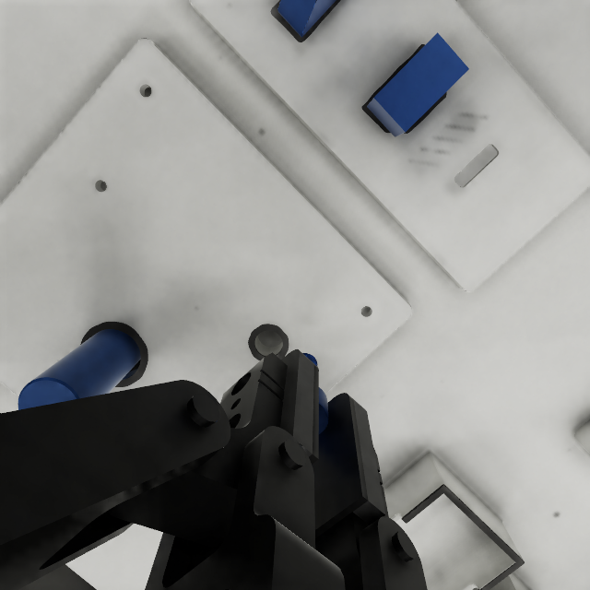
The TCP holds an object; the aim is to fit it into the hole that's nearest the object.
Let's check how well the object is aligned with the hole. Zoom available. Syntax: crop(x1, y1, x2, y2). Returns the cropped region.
crop(240, 260, 430, 450)
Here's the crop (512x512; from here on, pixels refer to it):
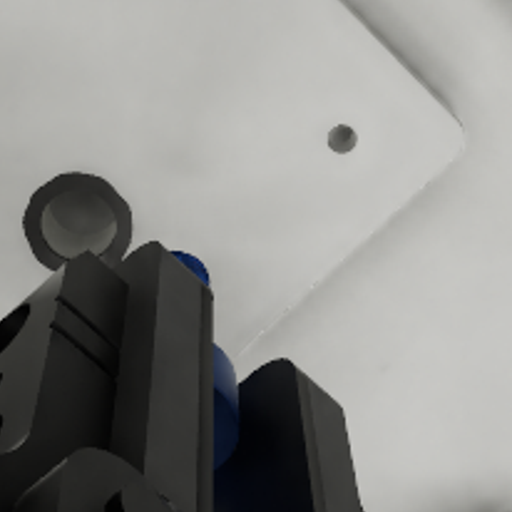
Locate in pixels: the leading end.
x=173, y=279
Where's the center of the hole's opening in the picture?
x=78, y=226
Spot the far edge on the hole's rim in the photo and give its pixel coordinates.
x=73, y=262
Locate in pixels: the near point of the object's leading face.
x=178, y=247
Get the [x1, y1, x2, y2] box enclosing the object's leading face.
[136, 247, 209, 311]
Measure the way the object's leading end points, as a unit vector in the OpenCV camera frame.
[0.02, -0.37, 0.93]
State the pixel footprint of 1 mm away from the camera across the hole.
8.2
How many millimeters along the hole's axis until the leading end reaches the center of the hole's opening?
10.6 mm
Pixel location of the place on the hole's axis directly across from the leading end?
x=70, y=257
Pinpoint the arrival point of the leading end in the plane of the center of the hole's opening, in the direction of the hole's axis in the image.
x=174, y=247
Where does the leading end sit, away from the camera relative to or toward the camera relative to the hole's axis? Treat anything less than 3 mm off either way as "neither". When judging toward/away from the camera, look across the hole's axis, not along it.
neither
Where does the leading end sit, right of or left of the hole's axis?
right
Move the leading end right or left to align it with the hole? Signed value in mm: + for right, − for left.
-11.4
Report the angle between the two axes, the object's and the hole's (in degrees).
9°
